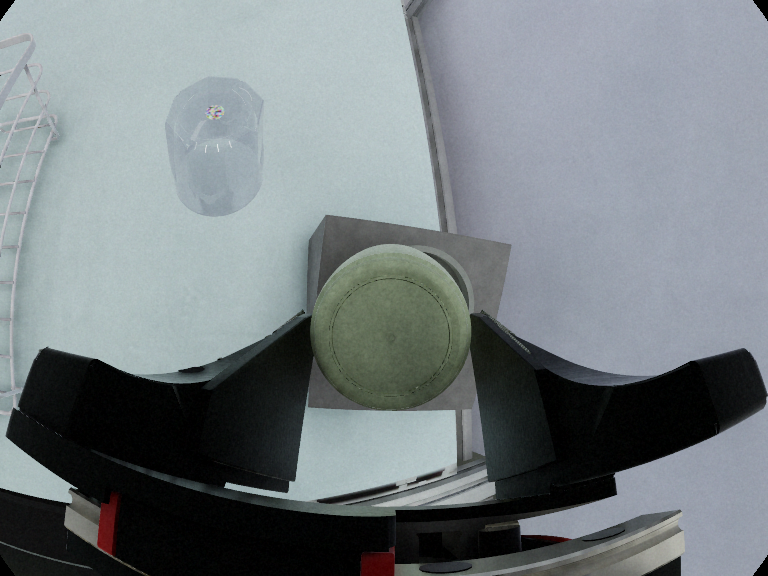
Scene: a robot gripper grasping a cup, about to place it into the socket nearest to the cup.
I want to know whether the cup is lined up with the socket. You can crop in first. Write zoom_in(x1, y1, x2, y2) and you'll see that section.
zoom_in(260, 180, 560, 480)
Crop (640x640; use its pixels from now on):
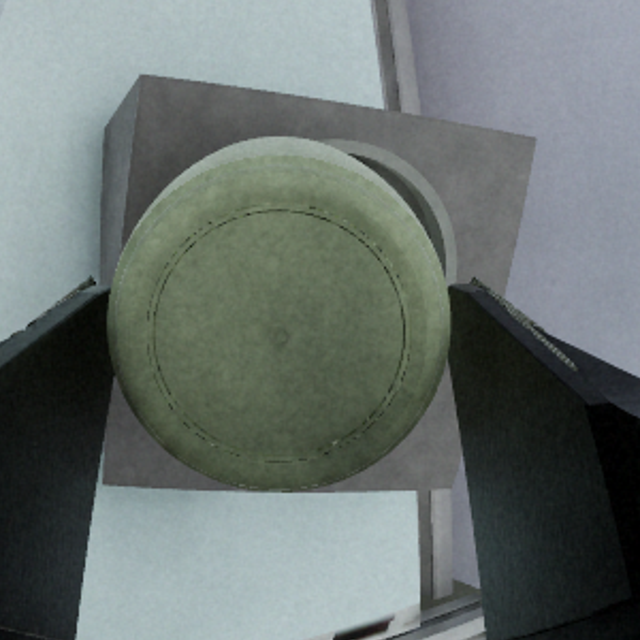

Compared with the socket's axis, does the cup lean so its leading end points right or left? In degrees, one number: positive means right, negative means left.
12

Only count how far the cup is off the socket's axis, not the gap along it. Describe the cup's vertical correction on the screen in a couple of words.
Move it down

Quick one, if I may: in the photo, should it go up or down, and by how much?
Down, 6.8 mm

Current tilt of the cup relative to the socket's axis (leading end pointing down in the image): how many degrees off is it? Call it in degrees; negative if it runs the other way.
11

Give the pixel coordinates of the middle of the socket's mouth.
[329, 281]

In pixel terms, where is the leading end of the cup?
[279, 274]

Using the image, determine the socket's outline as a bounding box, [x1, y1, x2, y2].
[201, 153, 445, 396]

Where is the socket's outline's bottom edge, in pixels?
[325, 396]

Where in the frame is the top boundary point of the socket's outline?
[332, 152]

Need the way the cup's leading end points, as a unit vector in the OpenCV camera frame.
[0.02, -0.04, 1.00]

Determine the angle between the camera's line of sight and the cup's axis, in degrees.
6°

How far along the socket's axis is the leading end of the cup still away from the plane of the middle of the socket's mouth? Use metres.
0.0119 m

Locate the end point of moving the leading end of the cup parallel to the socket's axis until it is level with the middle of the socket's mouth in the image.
[271, 264]

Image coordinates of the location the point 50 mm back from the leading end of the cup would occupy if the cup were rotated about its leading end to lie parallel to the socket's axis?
[324, 337]

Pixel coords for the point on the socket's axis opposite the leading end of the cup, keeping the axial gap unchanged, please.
[340, 292]
